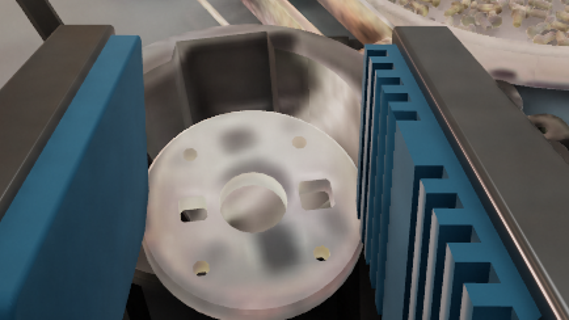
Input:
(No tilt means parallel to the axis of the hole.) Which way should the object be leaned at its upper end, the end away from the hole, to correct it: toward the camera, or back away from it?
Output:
Back away from it
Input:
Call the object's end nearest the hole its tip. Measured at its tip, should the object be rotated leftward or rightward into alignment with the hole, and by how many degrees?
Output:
Rightward, 3°
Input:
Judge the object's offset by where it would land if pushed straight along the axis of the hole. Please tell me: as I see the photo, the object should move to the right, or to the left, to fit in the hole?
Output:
To the left
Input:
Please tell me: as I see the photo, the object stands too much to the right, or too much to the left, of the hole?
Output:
Too much to the right
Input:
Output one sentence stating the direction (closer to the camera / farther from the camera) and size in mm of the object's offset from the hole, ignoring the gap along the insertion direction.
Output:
The object is 20 mm closer to the camera.
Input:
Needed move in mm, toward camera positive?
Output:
-20 mm
